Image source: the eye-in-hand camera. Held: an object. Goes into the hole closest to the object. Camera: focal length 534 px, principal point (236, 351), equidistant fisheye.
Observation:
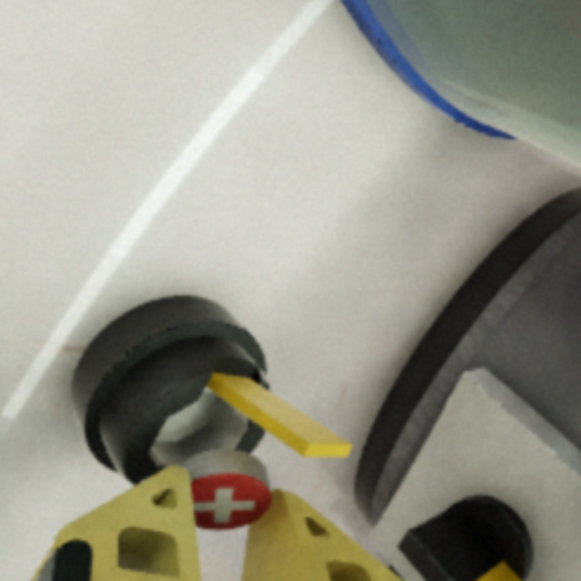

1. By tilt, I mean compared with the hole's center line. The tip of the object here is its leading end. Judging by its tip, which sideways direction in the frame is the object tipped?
Right
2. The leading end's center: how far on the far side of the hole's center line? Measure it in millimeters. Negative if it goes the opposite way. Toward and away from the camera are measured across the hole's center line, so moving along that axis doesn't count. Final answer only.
0.4
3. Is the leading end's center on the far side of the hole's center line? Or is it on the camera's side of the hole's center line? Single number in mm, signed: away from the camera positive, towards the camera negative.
0.4
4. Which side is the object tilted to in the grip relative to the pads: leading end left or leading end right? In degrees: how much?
0°
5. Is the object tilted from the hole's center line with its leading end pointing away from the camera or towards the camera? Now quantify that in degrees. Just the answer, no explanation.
8° away
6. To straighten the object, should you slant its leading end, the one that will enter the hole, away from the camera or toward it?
toward
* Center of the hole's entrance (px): (198, 444)
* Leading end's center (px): (220, 477)
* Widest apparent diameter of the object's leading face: 94 px
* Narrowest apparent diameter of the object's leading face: 55 px
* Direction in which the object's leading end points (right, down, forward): [-0.09, -0.64, 0.76]
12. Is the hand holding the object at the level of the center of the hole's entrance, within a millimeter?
No
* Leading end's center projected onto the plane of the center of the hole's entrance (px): (199, 445)
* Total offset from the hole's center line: 0.4 mm
